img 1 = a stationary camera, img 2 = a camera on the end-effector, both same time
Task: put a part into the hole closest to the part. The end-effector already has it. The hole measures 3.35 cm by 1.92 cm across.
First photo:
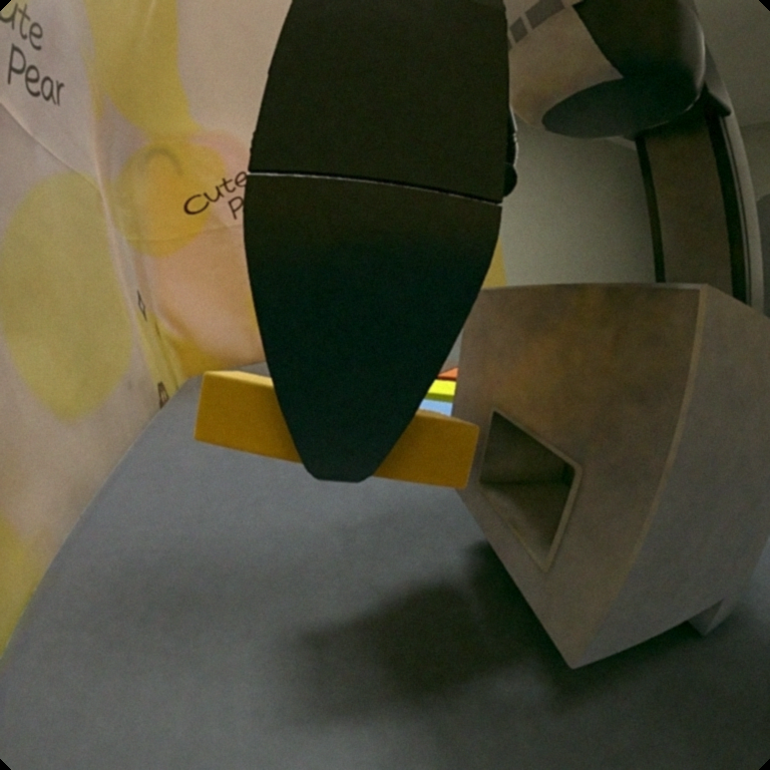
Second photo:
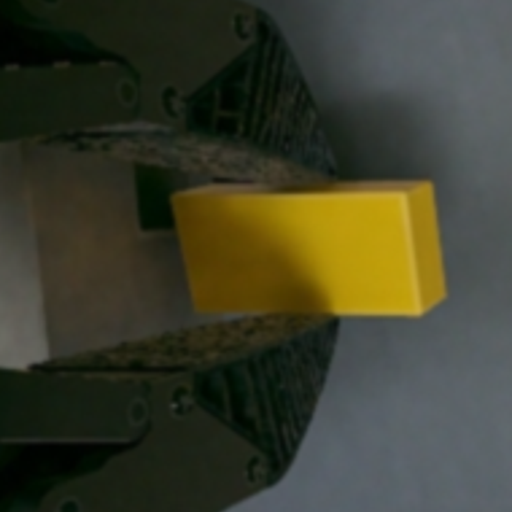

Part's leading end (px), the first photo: (452, 446)
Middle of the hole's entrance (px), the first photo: (517, 478)
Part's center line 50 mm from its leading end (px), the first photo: (246, 407)
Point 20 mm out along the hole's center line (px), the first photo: (422, 478)
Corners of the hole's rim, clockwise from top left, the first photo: (493, 409), (576, 469), (543, 566), (478, 483)
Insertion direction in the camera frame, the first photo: [0.98, 0.08, 0.16]
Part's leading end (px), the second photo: (202, 247)
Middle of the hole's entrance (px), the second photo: (161, 158)
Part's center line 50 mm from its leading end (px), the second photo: (397, 247)
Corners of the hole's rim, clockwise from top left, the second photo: (125, 80), (181, 91), (193, 228), (139, 231)
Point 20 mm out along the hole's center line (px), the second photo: (244, 156)
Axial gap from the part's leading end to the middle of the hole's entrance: 7.1 mm
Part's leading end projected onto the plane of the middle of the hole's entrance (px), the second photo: (174, 248)
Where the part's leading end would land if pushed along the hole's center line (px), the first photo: (478, 446)
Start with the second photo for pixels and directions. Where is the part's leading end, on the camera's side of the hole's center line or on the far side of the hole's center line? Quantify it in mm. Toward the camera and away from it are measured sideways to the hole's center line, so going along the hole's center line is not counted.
Far side, 1.4 mm
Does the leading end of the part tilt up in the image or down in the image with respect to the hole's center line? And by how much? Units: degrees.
Up, 1°
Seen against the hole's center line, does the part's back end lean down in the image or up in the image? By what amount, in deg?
Down, 1°
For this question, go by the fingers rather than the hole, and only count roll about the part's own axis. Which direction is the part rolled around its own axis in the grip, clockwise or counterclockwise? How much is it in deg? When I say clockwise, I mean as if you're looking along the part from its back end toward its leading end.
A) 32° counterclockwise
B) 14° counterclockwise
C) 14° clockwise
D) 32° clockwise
B
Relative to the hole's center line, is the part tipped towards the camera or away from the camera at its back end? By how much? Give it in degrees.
Towards, 7°
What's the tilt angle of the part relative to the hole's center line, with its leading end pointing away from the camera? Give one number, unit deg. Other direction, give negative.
7
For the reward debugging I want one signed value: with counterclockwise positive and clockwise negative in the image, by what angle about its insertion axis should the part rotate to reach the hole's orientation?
-11°
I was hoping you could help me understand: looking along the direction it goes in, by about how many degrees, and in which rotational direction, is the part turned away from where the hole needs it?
11° counterclockwise
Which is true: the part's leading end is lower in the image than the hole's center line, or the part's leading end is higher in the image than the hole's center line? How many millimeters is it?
Lower, 21.2 mm
